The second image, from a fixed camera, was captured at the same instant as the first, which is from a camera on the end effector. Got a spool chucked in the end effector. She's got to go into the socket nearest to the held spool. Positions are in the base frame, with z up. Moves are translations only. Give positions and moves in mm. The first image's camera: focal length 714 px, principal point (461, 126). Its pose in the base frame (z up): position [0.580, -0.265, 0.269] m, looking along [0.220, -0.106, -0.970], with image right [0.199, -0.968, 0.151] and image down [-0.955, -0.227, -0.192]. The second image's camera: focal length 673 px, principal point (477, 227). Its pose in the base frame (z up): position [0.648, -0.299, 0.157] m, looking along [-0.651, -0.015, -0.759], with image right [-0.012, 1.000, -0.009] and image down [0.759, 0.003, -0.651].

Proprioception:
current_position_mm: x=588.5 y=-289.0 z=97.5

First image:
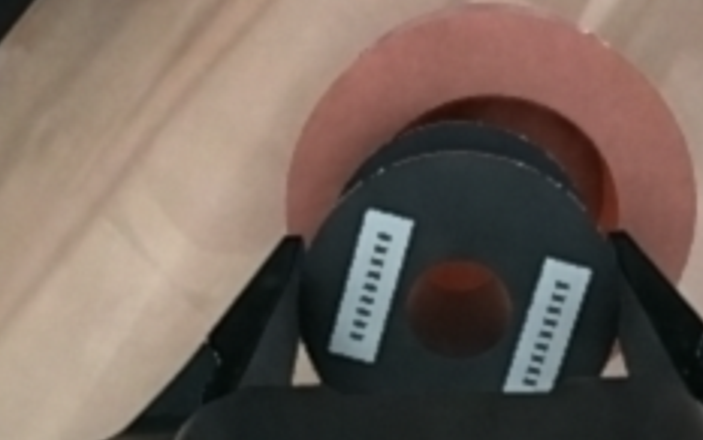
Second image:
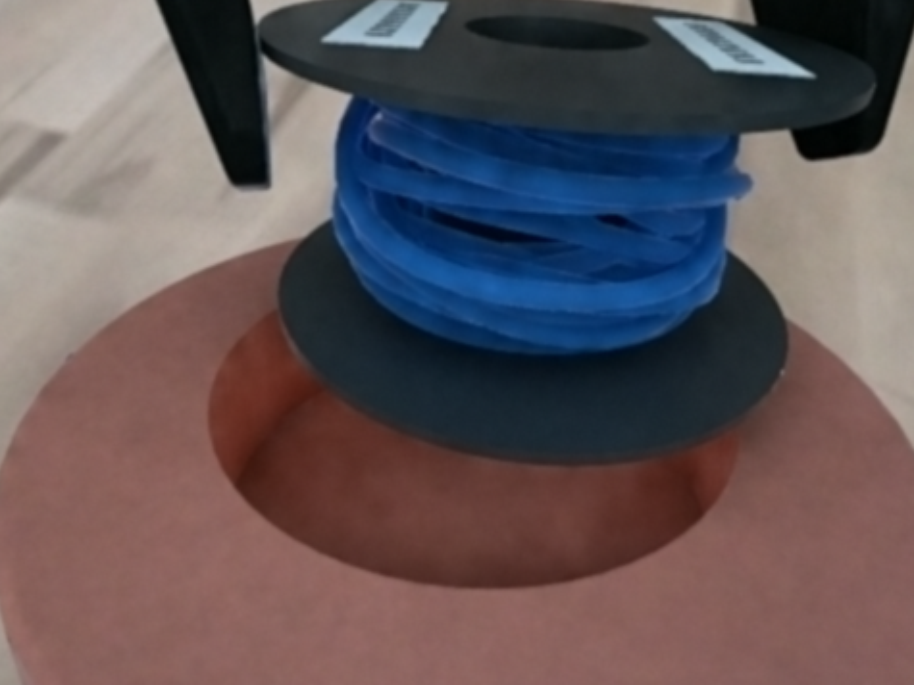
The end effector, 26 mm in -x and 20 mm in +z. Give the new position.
x=562.5 y=-289.0 z=117.5
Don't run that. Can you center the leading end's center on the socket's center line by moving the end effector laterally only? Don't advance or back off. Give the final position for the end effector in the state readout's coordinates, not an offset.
x=594.1 y=-296.2 z=100.8
